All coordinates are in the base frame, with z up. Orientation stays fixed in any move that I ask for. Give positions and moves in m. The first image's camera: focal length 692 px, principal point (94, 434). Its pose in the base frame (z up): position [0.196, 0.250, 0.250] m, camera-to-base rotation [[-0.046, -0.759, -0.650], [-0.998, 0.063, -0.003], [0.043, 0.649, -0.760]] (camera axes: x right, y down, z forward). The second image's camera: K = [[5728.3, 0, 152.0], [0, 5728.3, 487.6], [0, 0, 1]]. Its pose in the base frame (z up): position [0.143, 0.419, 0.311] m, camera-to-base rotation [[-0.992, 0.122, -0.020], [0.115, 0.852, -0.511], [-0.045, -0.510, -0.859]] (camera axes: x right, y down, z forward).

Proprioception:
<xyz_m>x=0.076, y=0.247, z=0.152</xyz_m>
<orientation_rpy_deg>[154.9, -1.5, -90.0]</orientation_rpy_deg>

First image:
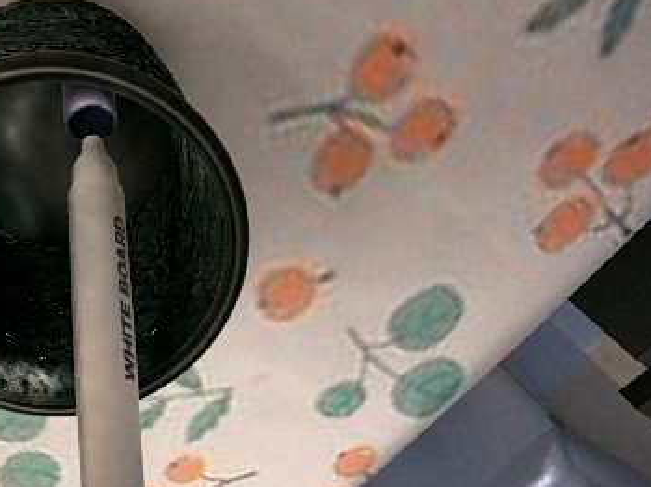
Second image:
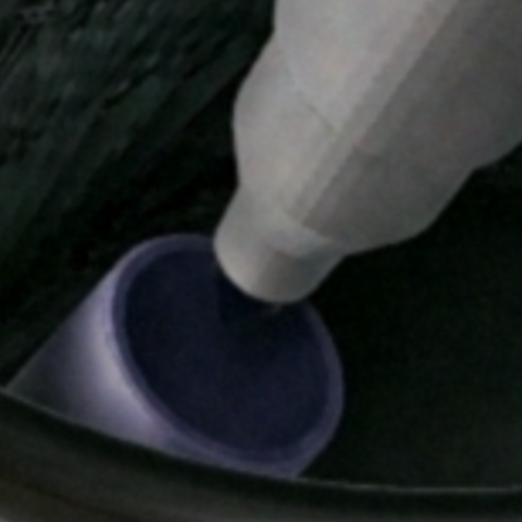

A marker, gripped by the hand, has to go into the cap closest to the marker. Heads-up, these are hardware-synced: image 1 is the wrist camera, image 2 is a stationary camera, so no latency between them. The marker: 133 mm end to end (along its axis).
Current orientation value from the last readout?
[154.9, -1.5, -90.0]
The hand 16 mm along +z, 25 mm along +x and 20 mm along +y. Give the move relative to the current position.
x=0.025, y=0.020, z=0.016
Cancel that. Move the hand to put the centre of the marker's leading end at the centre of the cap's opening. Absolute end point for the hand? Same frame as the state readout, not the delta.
x=0.076, y=0.247, z=0.148
